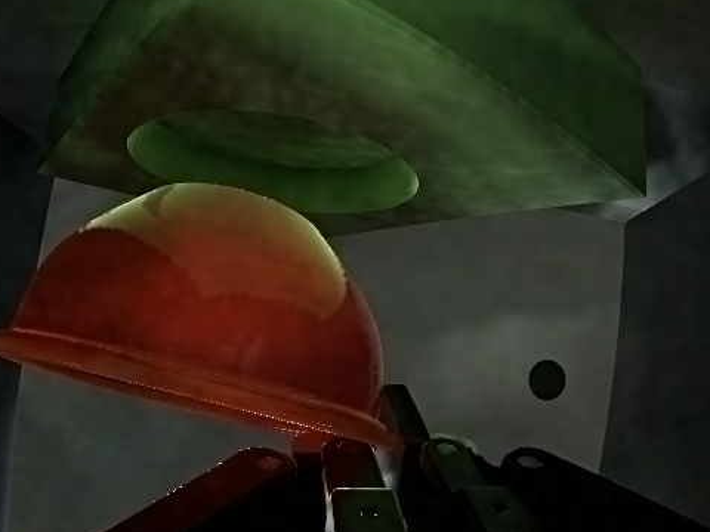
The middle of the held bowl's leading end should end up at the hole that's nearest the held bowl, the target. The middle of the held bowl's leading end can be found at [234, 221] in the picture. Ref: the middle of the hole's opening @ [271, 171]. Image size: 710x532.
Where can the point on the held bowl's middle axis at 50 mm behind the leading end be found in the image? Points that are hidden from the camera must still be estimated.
[189, 396]
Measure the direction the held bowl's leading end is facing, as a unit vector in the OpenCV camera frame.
[0.23, -0.96, 0.13]
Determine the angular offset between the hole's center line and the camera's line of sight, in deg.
71.7 degrees
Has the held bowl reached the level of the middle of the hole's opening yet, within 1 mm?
No
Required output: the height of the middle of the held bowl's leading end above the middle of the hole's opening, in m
0.015 m
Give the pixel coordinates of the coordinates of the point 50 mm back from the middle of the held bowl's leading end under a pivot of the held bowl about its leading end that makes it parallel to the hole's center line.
[206, 400]
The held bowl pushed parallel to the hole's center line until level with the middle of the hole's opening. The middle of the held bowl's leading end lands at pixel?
[242, 171]
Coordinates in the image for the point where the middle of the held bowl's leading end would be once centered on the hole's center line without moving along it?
[263, 222]
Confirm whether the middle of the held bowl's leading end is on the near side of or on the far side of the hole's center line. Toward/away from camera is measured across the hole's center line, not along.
Far side
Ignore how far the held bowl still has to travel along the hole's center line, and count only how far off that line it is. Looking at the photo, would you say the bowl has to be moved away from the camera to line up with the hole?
No
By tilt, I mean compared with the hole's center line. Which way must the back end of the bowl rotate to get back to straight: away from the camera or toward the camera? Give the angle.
Away from the camera, 6.9°
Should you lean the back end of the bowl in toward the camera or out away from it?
away
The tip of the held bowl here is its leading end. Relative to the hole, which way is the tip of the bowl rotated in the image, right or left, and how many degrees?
Right, 5.3 degrees
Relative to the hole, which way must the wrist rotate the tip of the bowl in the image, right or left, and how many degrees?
Left, 5.3 degrees
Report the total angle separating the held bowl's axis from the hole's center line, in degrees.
8.7 degrees
